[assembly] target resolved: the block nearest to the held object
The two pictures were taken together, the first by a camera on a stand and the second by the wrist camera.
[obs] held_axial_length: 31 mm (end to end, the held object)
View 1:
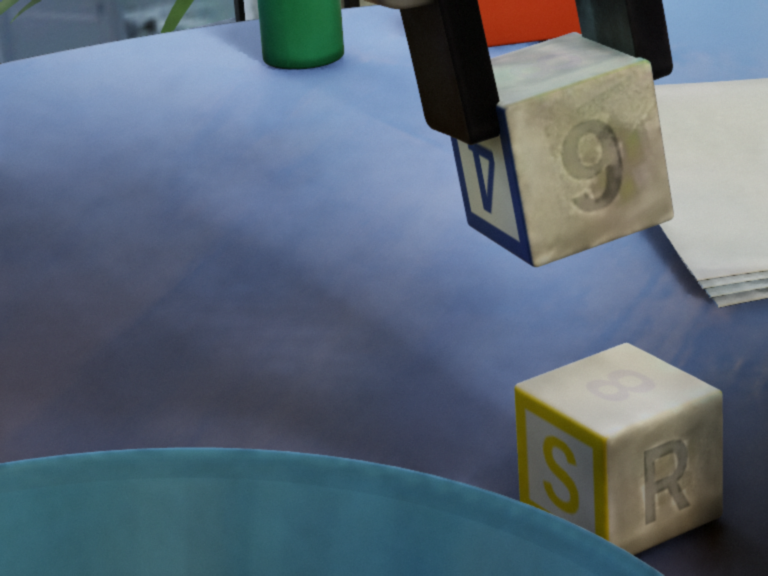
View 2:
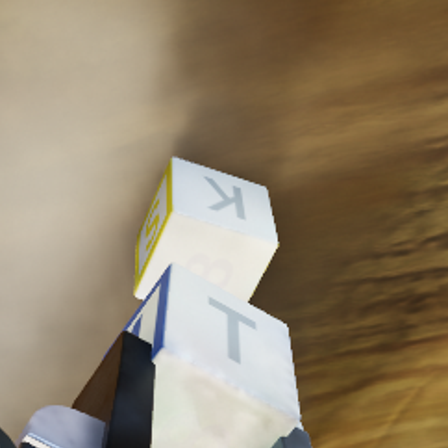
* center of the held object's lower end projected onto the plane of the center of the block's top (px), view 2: [188, 249]
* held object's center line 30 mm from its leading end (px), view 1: [543, 73]
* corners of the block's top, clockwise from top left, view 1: [510, 383], [627, 339], [725, 389], [606, 438]
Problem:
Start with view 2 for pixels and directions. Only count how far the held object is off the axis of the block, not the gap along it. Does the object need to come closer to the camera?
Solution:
No.
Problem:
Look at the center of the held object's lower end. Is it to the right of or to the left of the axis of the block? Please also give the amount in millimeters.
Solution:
left, 4 mm
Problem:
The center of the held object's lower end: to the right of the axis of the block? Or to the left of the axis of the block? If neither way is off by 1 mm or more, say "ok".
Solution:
left
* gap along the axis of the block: 35 mm
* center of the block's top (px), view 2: [205, 271]
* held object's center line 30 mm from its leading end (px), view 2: [191, 434]
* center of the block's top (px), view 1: [617, 386]
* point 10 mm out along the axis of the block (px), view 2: [207, 296]
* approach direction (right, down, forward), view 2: [-0.01, -0.50, 0.87]
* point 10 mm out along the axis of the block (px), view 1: [616, 340]
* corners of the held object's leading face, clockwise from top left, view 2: [171, 257], [289, 324], [215, 417], [101, 357]
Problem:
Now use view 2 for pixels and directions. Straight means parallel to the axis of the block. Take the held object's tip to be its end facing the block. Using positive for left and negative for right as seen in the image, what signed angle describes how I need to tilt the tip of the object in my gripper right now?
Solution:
3°
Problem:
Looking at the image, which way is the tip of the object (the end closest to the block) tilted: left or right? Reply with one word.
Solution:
right
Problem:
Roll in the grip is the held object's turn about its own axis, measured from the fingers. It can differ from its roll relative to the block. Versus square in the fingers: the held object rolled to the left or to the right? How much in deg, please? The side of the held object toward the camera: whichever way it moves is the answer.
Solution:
0°
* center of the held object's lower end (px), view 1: [569, 223]
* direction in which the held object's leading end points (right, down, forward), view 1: [0.19, 0.90, 0.38]
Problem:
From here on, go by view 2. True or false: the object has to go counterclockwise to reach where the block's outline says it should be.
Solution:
True.
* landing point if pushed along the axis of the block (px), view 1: [574, 387]
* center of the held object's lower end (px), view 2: [194, 341]
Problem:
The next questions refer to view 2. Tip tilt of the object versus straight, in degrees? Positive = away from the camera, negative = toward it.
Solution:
+7°
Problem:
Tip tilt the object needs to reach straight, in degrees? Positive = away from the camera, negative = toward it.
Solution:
-7°
